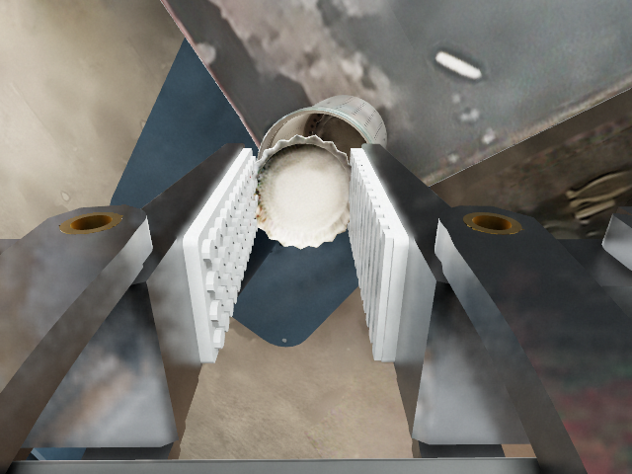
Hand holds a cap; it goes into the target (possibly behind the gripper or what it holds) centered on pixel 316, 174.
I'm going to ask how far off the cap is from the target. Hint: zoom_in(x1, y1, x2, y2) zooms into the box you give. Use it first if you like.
zoom_in(190, 80, 430, 320)
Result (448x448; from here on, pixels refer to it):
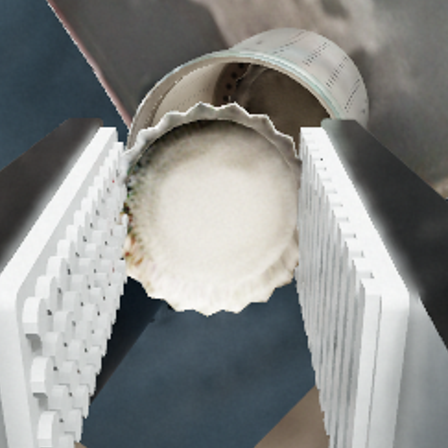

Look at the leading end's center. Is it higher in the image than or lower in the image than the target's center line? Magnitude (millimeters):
0.1 mm higher

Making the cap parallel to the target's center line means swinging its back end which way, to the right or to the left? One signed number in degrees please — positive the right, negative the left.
-14

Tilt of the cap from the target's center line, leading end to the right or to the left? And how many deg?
14° left

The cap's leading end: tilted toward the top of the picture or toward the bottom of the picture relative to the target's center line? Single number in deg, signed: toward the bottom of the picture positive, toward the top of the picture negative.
4

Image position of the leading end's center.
(212, 204)

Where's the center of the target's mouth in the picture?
(236, 175)

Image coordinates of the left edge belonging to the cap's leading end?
(122, 203)

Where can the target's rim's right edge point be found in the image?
(351, 182)

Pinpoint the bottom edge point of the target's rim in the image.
(236, 280)

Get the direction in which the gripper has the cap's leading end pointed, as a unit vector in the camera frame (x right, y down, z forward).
[-0.01, -0.35, 0.94]

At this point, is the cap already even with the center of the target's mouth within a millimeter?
no

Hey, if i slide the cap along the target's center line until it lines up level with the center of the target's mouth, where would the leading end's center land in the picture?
(236, 175)
